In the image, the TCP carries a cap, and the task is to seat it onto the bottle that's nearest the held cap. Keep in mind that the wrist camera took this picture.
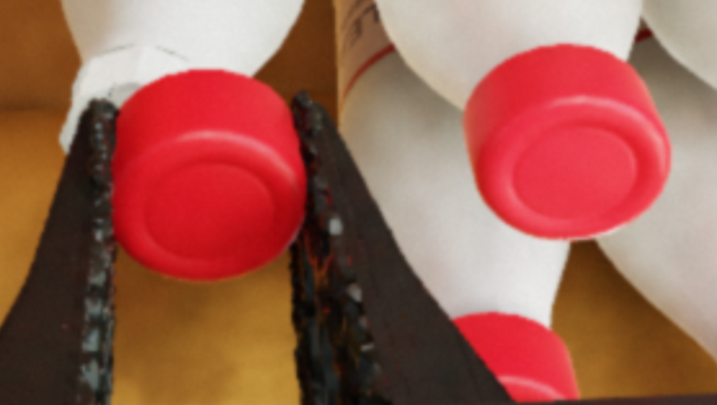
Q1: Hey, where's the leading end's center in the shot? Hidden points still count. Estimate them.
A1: [202, 148]
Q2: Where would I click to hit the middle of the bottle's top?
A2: [134, 145]
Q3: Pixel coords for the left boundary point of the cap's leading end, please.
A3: [105, 137]
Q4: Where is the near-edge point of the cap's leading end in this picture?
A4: [221, 69]
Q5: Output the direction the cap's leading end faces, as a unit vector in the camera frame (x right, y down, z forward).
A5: [-0.07, -0.54, 0.84]
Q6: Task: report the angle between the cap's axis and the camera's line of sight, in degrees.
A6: 39°
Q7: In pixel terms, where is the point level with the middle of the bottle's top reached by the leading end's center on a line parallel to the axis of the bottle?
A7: [204, 136]
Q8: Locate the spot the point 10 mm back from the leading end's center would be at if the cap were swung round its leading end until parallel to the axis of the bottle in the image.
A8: [194, 192]
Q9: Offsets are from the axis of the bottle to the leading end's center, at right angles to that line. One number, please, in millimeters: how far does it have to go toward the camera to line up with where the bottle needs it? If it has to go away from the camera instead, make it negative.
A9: -4.7 mm
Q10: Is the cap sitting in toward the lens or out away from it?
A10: in
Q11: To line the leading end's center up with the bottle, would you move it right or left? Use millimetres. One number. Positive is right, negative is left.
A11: -10.3
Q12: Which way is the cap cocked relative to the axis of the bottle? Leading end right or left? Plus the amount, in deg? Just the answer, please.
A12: left, 10°
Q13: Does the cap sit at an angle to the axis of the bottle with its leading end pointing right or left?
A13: left
